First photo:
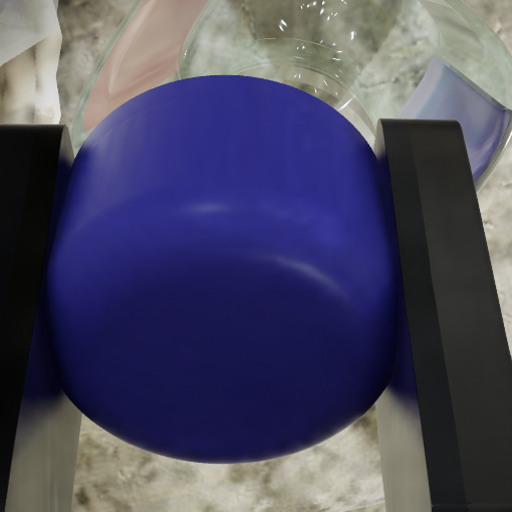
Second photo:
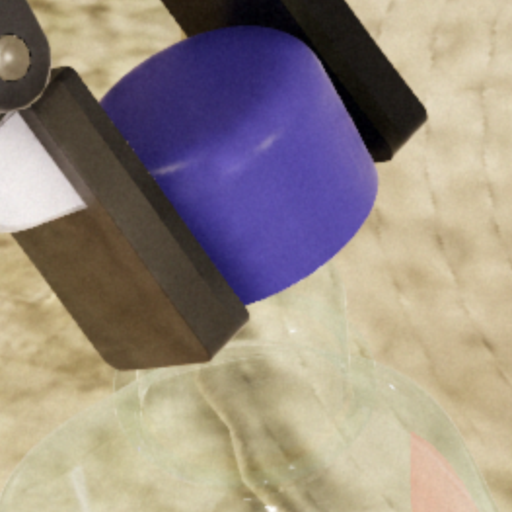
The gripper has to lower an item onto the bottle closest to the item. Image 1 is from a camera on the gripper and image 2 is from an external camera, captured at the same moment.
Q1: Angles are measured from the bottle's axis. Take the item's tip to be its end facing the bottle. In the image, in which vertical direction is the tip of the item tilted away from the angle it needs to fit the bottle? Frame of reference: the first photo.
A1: Up

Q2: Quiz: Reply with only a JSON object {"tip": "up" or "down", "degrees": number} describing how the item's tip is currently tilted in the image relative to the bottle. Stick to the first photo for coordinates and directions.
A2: {"tip": "up", "degrees": 22}

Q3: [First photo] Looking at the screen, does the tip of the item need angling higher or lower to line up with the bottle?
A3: Lower

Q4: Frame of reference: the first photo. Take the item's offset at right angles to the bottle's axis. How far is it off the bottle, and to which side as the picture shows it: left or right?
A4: 3.7 mm to the left

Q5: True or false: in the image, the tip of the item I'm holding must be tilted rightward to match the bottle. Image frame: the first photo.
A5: True

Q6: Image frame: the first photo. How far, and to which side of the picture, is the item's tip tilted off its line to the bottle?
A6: 5° to the left
